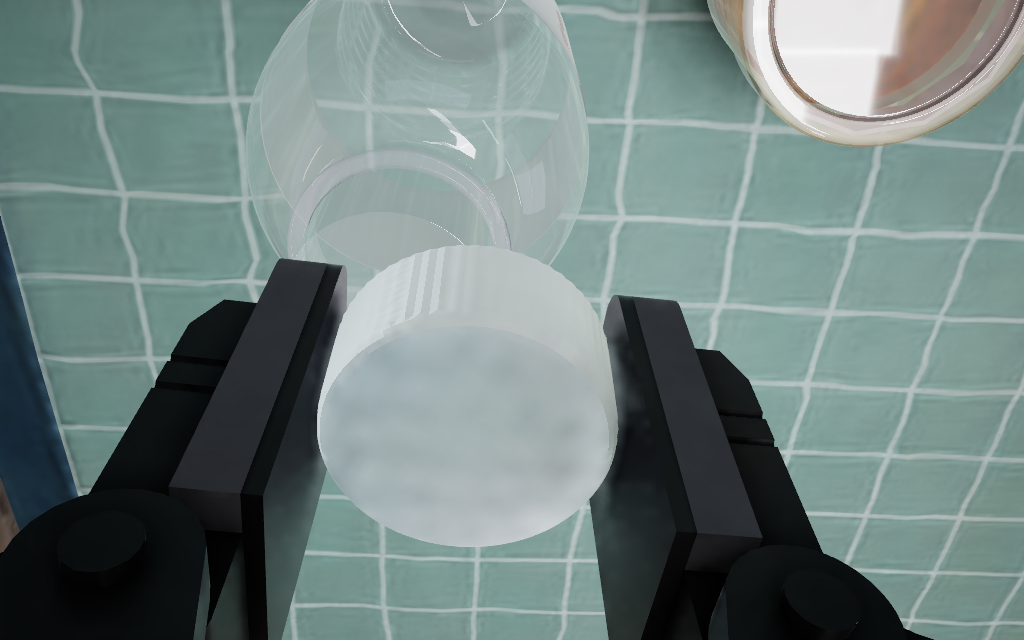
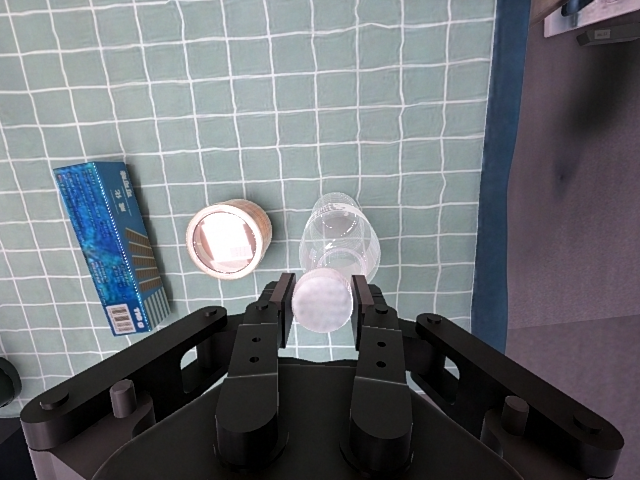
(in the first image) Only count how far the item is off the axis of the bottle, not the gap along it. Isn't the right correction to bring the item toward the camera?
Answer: No

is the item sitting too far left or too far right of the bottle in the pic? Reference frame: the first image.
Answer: too far right

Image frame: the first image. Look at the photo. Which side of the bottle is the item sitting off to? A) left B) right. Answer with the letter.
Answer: B
